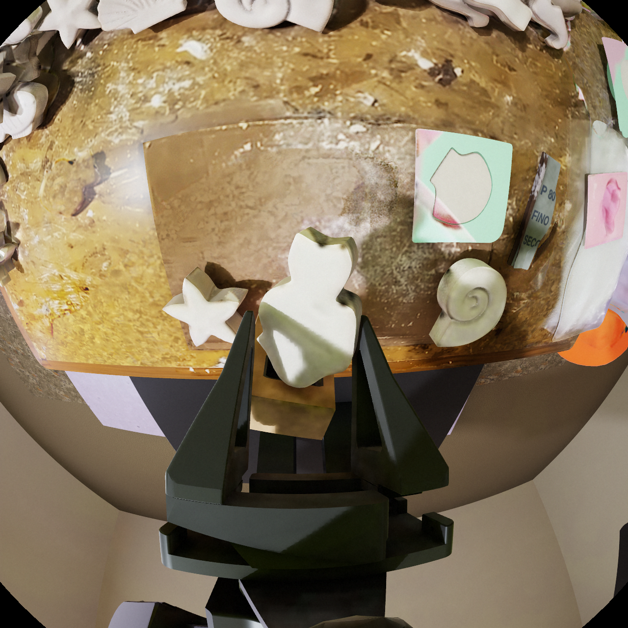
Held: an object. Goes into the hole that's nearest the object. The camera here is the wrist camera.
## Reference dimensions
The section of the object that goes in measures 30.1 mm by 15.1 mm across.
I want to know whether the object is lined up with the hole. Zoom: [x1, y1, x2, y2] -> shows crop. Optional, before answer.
[150, 180, 410, 440]
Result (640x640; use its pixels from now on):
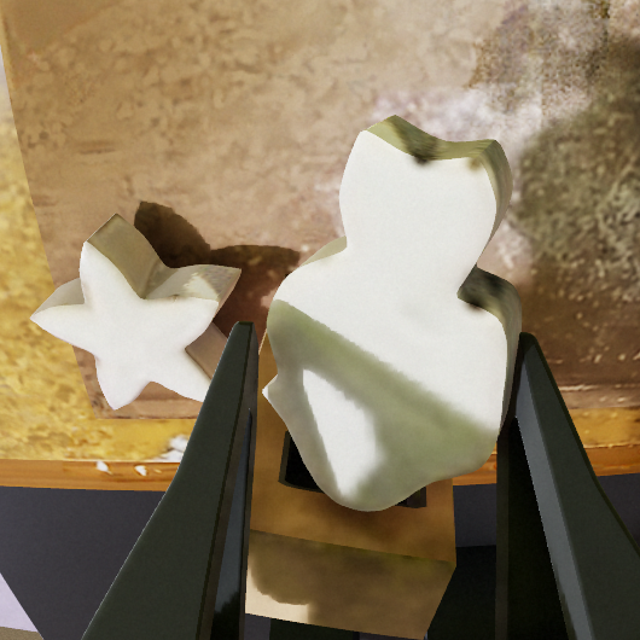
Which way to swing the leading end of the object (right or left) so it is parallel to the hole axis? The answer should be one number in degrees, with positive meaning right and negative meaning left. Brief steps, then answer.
Leading end at (353, 486)
50 mm back along its center line: (401, 300)
If it were straight, that would be at (399, 296)
The difference has a component of 3.5 px right
At about 5.52 px/mm, that's 3.5 / 5.52 = 0.6 mm
Its tail end leans asin(0.6 / 50) = 1° that way, so its leading end points left
Final answer: 1
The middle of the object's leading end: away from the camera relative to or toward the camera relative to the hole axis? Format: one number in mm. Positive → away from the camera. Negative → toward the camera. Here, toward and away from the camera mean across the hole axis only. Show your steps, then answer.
Leading end at (353, 486), hole at (353, 469)
Gap along the axis ≈ 4.0 mm
Pushed straight in, it lands at (350, 498)
Its miss has a component of 29.0 px toward the camera
Scale that way ≈ 3.03 px/mm
Offset = 29.0 / 3.03 = 9.6 mm
Final answer: -9.6
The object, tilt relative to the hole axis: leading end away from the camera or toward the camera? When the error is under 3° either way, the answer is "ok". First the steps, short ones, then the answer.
Leading end at (353, 486)
50 mm back along its center line: (401, 300)
If it were straight, that would be at (399, 296)
The difference has a component of 3.4 px toward the camera
At about 2.73 px/mm, that's 3.4 / 2.73 = 1.2 mm
Its tail end leans asin(1.2 / 50) = 1° that way, so its leading end points away from the camera
Final answer: ok
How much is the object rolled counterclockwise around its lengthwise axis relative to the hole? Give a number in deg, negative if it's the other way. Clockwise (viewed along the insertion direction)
-21
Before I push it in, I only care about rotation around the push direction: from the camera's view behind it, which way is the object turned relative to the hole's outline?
Clockwise
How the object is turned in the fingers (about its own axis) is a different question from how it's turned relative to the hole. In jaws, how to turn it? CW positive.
-26°
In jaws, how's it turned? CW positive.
+26°
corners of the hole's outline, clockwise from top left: (291, 432), (420, 455), (420, 506), (280, 482)
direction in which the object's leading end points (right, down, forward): [-0.22, 0.81, 0.55]
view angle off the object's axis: 43°
